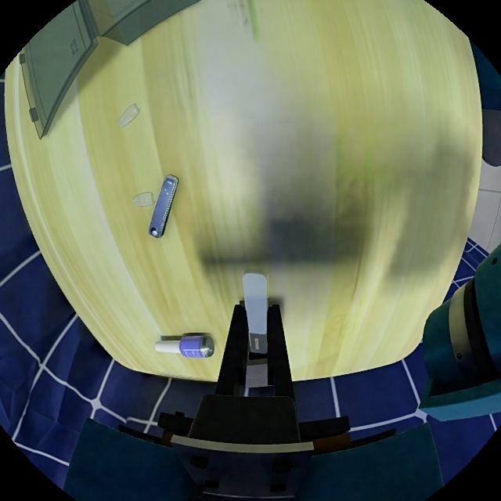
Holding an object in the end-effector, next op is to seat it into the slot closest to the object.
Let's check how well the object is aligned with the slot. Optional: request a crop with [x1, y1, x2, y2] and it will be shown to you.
[190, 270, 290, 370]
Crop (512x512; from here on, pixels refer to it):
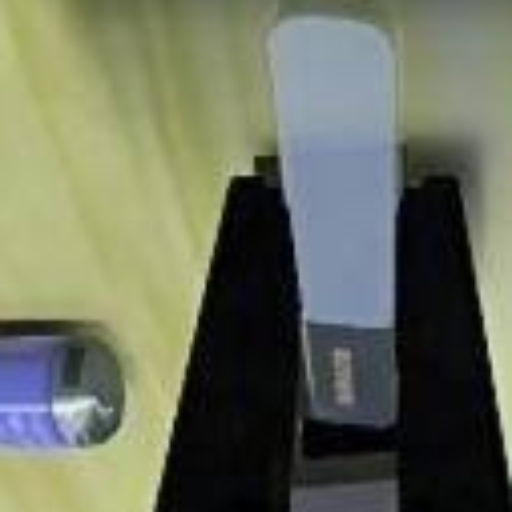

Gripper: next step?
Swing the object's tail end 8° further from the camera, pivoting on its leading end. Turn it 12° anticlockwise, as seen from its tail end. Then slide it straight in.
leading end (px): (354, 416)
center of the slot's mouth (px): (357, 434)
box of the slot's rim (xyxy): [300, 409, 415, 459]
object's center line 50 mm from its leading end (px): (344, 242)
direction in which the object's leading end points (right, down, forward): [0.05, 0.79, 0.61]
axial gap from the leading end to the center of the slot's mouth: 5.1 mm
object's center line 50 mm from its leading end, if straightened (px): (332, 197)
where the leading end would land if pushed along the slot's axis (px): (356, 433)
